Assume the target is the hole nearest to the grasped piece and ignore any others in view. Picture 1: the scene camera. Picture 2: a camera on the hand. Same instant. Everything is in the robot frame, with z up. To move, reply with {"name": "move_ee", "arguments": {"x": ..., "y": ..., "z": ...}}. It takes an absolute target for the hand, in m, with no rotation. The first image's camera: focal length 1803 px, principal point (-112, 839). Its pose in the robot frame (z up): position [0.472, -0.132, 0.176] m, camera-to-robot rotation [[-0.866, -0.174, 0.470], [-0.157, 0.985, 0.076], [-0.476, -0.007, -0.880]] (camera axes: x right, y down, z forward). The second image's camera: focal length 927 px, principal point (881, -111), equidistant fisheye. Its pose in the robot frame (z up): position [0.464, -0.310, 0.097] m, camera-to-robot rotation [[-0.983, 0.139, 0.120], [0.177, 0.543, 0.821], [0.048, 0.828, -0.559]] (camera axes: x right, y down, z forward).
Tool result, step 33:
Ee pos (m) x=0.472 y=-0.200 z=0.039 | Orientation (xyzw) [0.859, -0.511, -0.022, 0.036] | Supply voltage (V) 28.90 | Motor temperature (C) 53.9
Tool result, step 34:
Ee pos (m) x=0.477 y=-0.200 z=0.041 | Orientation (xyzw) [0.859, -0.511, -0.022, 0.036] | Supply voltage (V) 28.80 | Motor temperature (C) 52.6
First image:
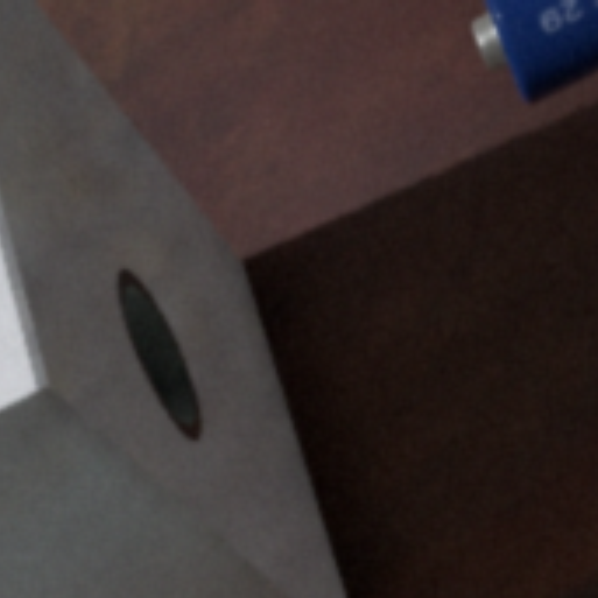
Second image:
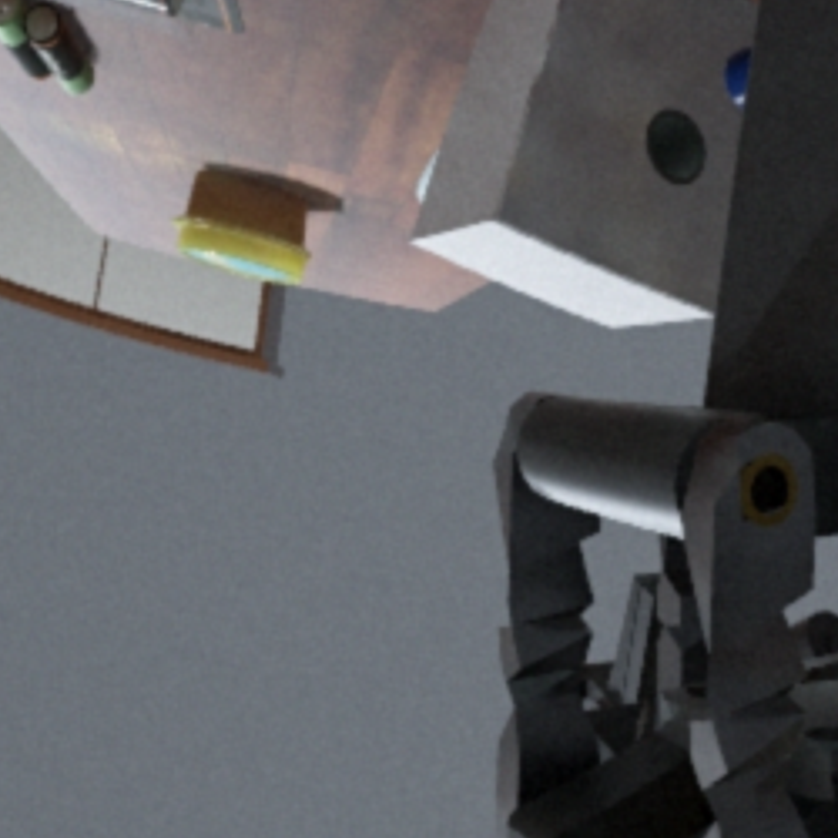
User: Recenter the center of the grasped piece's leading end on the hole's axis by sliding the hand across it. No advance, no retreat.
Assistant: {"name": "move_ee", "arguments": {"x": 0.472, "y": -0.191, "z": 0.042}}
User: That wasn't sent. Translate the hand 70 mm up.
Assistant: {"name": "move_ee", "arguments": {"x": 0.477, "y": -0.200, "z": 0.111}}
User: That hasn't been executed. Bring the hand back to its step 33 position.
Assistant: {"name": "move_ee", "arguments": {"x": 0.472, "y": -0.200, "z": 0.039}}
